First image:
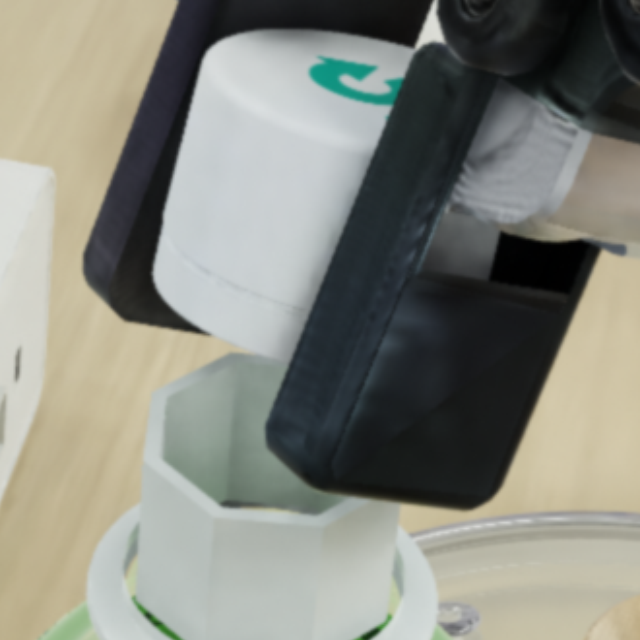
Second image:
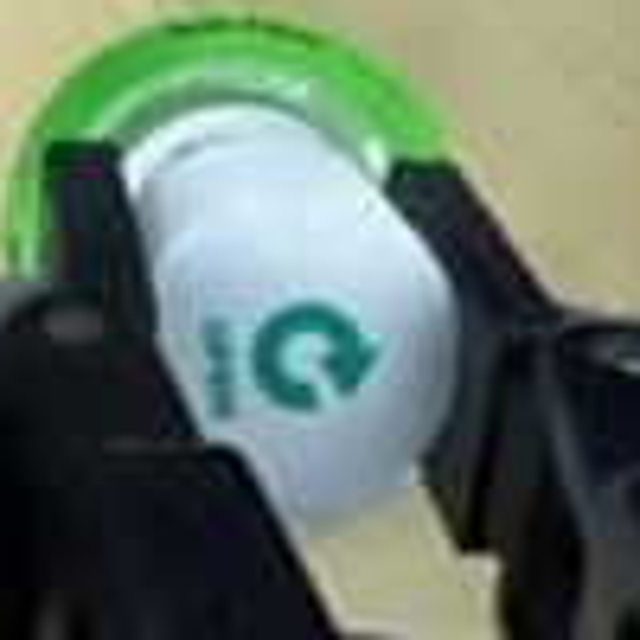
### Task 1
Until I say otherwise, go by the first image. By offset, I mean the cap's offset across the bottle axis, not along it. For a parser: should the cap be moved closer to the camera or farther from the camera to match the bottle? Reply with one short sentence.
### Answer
It should be moved closer to the camera.

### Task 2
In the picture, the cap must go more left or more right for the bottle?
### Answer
More left

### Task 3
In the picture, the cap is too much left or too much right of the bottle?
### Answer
Too much right

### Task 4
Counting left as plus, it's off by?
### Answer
-2.8 mm

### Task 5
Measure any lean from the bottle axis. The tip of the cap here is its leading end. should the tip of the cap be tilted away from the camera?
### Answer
yes

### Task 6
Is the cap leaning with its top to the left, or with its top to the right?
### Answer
Top to the right
